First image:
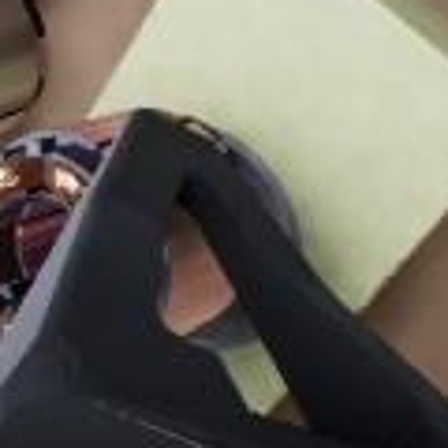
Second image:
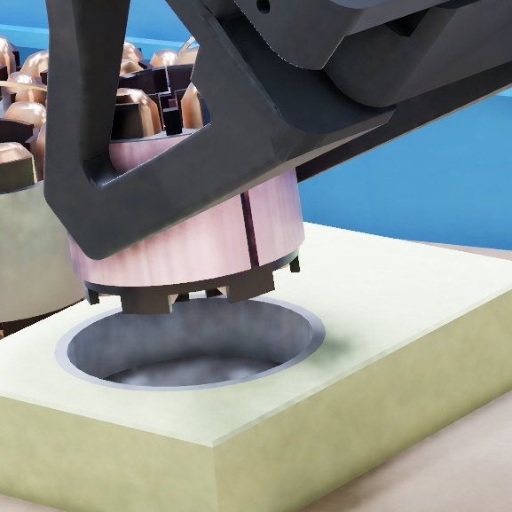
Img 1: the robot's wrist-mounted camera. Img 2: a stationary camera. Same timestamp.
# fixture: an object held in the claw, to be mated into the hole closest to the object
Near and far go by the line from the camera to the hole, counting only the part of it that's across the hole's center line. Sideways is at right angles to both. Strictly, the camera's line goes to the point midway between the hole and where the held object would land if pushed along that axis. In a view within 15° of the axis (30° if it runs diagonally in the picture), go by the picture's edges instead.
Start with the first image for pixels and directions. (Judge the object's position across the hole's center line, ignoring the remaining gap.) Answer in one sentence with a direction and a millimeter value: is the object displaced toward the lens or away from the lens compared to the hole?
It is displaced 4.8 mm toward the lens.

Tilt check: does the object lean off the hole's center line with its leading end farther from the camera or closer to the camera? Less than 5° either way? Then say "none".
none
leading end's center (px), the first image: (171, 213)
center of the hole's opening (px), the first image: (190, 238)
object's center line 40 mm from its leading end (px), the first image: (11, 275)
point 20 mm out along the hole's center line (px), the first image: (130, 278)
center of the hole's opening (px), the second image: (189, 340)
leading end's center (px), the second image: (193, 282)
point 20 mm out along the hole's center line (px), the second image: (179, 221)
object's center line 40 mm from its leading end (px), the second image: (156, 39)
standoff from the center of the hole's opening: 7.2 mm
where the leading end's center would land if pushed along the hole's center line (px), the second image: (197, 324)
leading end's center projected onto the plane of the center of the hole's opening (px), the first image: (192, 200)

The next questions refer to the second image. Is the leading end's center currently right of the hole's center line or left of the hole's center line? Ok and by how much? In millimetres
right, 1.4 mm

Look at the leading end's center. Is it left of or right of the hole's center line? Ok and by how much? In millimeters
right, 1.4 mm
